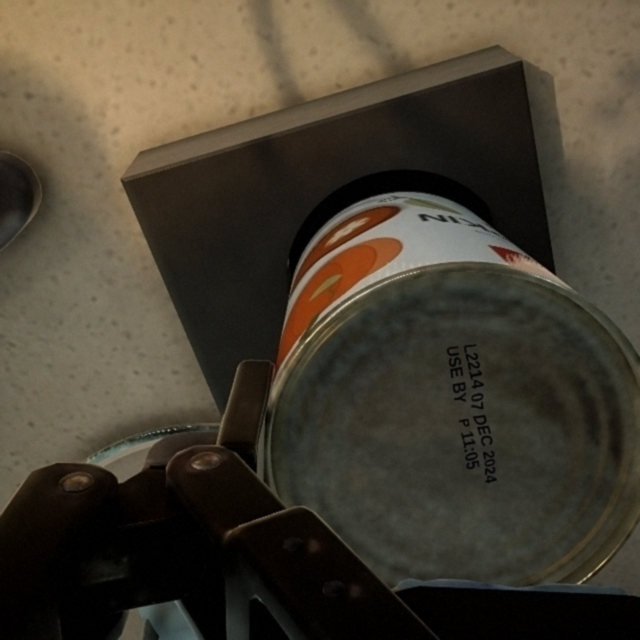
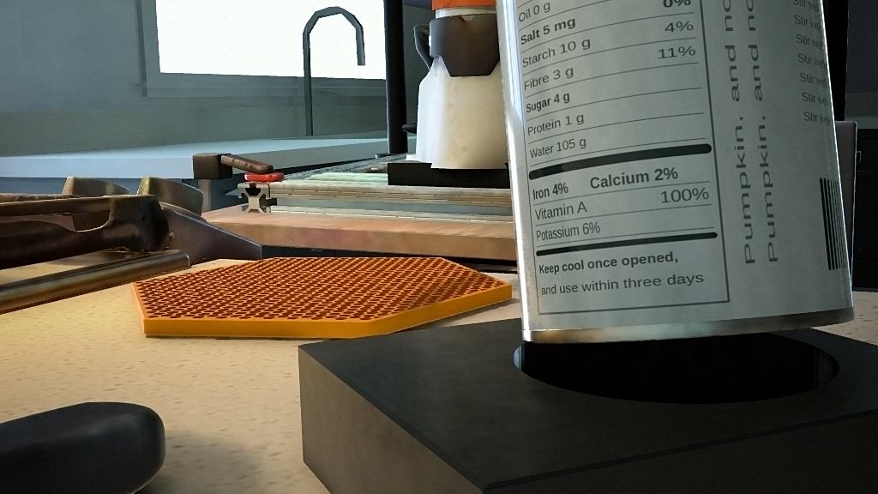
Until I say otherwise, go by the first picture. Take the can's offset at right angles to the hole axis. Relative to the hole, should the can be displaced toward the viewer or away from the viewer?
Toward the viewer
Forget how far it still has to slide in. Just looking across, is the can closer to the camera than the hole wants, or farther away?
farther away
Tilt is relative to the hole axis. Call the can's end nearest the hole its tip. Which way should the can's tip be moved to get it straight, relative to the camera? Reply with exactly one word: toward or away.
toward
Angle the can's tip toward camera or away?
toward
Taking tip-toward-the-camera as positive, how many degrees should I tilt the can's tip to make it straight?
12 degrees
